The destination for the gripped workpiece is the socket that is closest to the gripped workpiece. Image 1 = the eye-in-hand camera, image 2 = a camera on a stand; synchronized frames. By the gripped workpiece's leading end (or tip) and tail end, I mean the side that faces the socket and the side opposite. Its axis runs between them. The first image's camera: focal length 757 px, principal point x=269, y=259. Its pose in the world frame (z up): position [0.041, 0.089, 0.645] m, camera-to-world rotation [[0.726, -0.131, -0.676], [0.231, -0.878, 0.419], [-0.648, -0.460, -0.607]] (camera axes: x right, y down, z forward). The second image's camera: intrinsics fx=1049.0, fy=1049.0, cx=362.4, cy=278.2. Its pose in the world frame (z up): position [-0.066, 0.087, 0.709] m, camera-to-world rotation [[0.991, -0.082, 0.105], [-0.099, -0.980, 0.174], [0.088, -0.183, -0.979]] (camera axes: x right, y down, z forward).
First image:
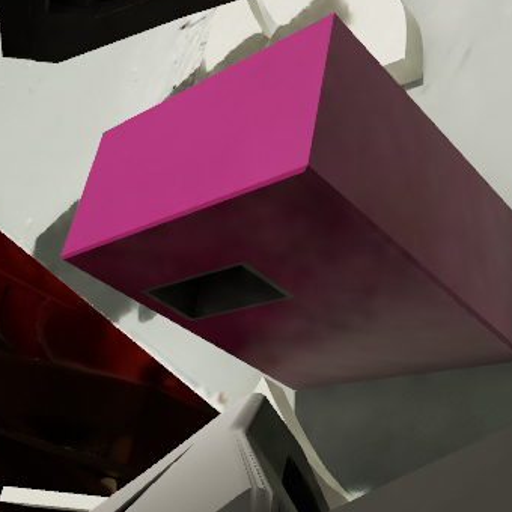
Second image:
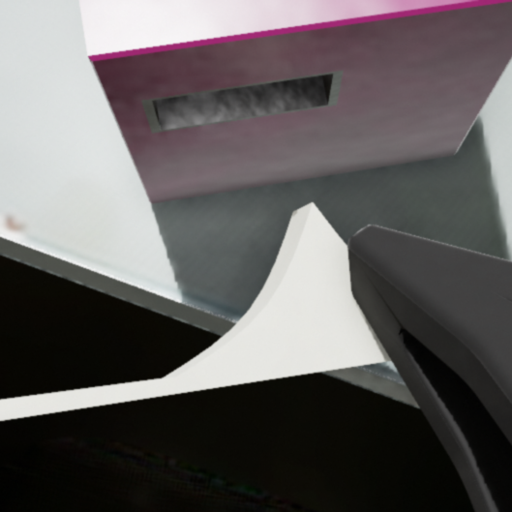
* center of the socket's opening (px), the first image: x=214, y=294
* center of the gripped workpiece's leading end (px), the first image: x=273, y=382
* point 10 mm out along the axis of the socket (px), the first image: x=204, y=341
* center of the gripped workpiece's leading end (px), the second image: x=303, y=206
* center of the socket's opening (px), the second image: x=244, y=102
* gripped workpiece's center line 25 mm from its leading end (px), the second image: x=325, y=363
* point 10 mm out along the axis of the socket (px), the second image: x=256, y=167
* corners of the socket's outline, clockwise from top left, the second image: x=151, y=100, x=333, y=73, x=327, y=105, x=160, y=130
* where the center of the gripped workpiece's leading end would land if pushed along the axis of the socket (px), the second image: x=287, y=124
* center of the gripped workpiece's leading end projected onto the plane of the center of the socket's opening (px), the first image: x=284, y=316
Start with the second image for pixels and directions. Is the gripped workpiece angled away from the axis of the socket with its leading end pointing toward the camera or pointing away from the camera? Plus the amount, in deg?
toward, 6.5°
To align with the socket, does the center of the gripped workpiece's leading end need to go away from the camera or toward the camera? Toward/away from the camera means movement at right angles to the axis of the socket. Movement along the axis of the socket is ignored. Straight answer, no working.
toward
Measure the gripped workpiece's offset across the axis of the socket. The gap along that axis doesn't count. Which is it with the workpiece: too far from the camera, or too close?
Too far from the camera, 13.5 mm.
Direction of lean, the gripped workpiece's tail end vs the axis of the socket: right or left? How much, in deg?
left, 2.6°
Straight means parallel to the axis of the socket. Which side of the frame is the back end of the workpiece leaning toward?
Left
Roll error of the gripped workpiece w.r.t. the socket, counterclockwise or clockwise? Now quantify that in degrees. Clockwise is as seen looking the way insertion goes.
clockwise, 17.2°
